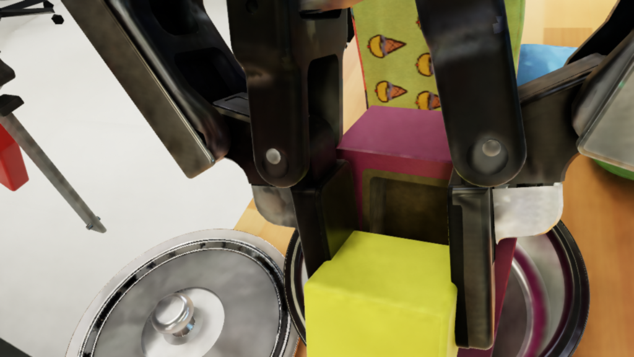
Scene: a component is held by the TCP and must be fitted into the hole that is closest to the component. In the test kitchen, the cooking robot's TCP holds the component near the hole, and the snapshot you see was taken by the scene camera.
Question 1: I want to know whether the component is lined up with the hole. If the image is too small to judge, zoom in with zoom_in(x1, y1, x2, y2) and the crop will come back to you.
zoom_in(280, 57, 580, 357)
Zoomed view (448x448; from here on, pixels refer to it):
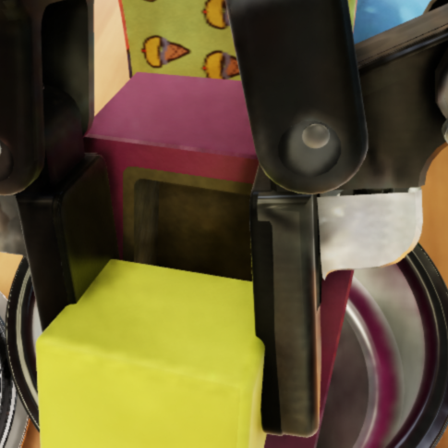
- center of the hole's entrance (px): [215, 266]
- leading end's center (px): [185, 344]
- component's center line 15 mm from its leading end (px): [161, 394]
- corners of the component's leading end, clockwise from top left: [106, 254], [280, 282], [266, 437], [107, 395]
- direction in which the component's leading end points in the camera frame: [0.43, -0.29, 0.86]
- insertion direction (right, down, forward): [0.41, -0.46, 0.79]
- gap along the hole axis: 14.2 mm
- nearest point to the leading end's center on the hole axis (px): [198, 314]
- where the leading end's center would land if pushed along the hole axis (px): [203, 295]
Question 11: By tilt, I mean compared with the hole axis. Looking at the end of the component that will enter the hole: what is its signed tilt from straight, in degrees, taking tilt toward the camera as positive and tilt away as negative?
-10.1°
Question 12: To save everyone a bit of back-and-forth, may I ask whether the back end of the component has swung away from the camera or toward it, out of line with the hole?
Toward
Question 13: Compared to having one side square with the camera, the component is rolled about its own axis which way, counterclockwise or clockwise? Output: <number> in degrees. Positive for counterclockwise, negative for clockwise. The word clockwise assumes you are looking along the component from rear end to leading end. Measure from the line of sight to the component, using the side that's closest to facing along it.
19.4
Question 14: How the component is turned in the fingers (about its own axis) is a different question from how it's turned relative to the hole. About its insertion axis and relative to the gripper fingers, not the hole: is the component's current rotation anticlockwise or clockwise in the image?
clockwise
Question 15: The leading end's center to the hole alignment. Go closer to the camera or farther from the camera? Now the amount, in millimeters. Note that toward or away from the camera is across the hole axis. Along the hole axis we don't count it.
7.7 mm closer
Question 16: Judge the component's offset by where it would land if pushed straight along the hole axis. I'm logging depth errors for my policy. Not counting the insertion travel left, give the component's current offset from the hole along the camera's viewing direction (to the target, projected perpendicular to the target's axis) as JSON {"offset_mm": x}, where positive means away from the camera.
{"offset_mm": 7.7}
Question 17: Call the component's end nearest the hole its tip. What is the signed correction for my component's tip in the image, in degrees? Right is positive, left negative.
-3.0°
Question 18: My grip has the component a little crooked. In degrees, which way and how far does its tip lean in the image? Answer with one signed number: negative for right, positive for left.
-3.0°
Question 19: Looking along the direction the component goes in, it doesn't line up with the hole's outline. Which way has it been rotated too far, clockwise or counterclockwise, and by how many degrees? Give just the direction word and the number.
counterclockwise 3.2
